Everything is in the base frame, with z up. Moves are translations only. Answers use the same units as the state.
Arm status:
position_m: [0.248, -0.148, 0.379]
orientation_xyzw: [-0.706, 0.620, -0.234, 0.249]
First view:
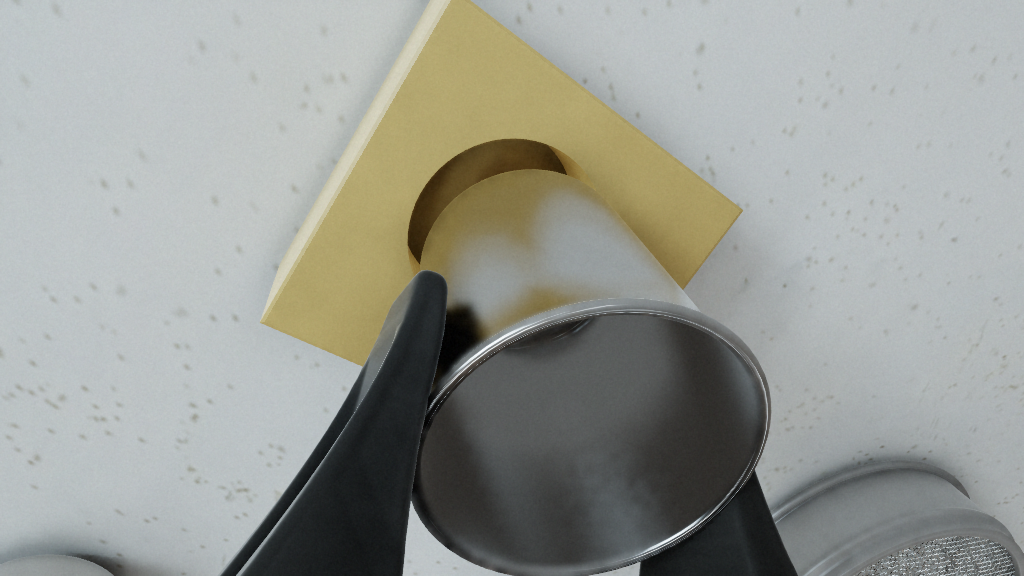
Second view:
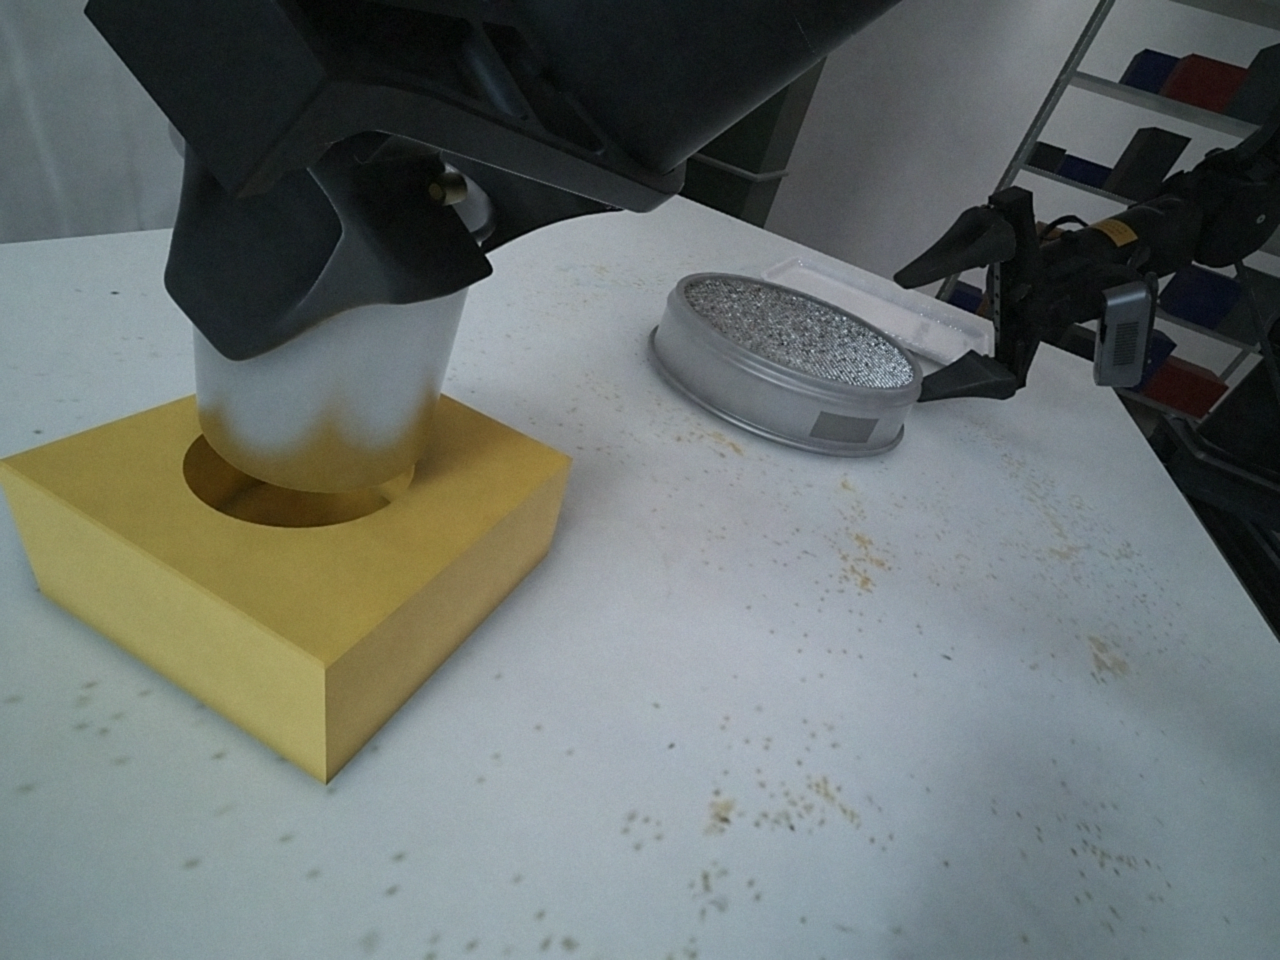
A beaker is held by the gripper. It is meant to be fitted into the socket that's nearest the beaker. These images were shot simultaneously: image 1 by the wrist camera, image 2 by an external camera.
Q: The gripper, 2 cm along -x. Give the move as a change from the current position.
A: [-0.020, 0.000, 0.000]

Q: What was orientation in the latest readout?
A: [-0.706, 0.620, -0.234, 0.249]
